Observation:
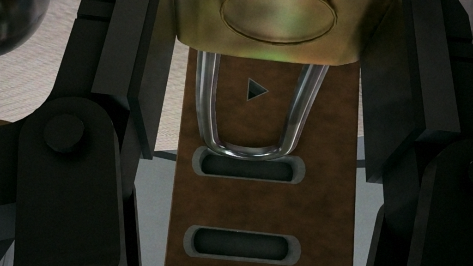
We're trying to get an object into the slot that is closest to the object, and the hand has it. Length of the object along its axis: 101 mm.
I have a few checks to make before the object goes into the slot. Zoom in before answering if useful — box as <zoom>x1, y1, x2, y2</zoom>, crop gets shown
<zoom>80, 0, 330, 250</zoom>
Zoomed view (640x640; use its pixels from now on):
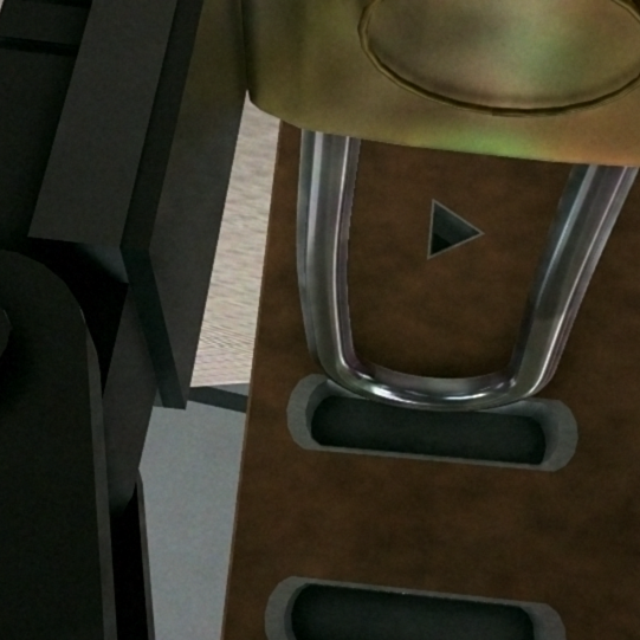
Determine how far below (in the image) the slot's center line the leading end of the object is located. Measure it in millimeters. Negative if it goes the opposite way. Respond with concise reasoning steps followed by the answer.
Leading end at (424, 401), slot at (432, 422)
Gap along the axis ≈ 6.0 mm
Pushed straight in, it lands at (422, 408)
Its miss has a component of 14.0 px up in the image
Scale that way ≈ 7.06 px/mm
Offset = 14.0 / 7.06 = 2.0 mm
Answer: -2.0
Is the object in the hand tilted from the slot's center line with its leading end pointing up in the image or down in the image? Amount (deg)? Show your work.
Leading end at (424, 401)
50 mm back along its center line: (465, 209)
If it were straight, that would be at (444, 319)
The difference has a component of 113.6 px up in the image
At about 10.03 px/mm, that's 113.6 / 10.03 = 11.3 mm
Its tail end leans asin(11.3 / 50) = 13° that way, so its leading end points down in the image
Answer: Down, 13°
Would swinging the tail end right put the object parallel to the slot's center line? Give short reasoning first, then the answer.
Leading end at (424, 401)
50 mm back along its center line: (465, 209)
If it were straight, that would be at (444, 319)
The difference has a component of 23.9 px right
At about 10.38 px/mm, that's 23.9 / 10.38 = 2.3 mm
Its tail end leans asin(2.3 / 50) = 3° that way, so its leading end points left
Answer: No
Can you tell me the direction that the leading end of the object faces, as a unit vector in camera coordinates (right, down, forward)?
[-0.06, 0.42, 0.90]
